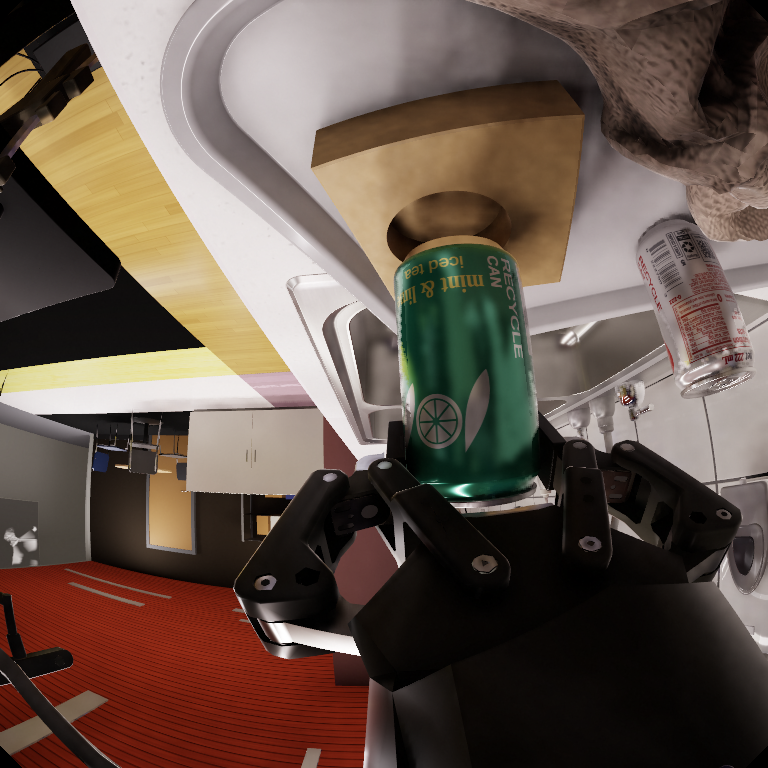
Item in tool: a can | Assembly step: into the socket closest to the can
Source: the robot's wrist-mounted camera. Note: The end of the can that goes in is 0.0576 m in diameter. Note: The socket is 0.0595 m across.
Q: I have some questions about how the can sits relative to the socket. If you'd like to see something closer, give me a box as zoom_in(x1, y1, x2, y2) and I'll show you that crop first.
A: zoom_in(190, 90, 610, 510)
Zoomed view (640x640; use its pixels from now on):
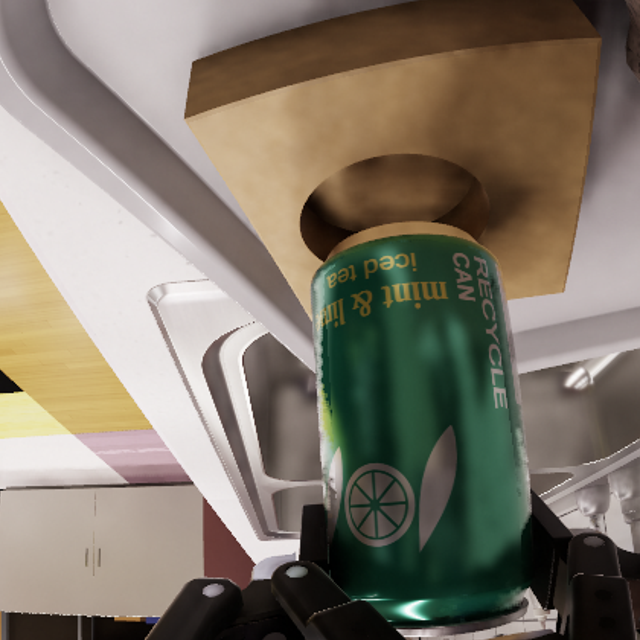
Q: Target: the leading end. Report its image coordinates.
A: (402, 257)
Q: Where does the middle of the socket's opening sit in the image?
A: (395, 222)
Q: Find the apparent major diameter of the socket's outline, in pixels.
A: 191 px
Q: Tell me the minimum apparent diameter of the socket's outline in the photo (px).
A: 121 px
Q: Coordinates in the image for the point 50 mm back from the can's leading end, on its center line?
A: (421, 419)
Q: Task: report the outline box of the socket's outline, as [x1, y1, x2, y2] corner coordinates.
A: [299, 153, 489, 276]
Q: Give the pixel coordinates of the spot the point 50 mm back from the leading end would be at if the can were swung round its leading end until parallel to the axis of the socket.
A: (425, 410)
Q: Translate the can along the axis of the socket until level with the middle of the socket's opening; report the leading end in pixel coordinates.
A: (397, 228)
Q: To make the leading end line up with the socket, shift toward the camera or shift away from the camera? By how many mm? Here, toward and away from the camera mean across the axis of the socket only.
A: toward, 2.9 mm
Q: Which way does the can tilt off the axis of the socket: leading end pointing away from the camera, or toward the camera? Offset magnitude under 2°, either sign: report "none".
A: toward
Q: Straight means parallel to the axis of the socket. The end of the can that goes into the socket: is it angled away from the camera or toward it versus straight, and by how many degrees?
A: Toward the camera, 11°
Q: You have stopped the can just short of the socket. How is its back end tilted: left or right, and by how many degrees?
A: Left, 2°
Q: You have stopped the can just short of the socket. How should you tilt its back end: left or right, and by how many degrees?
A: Right, 2°
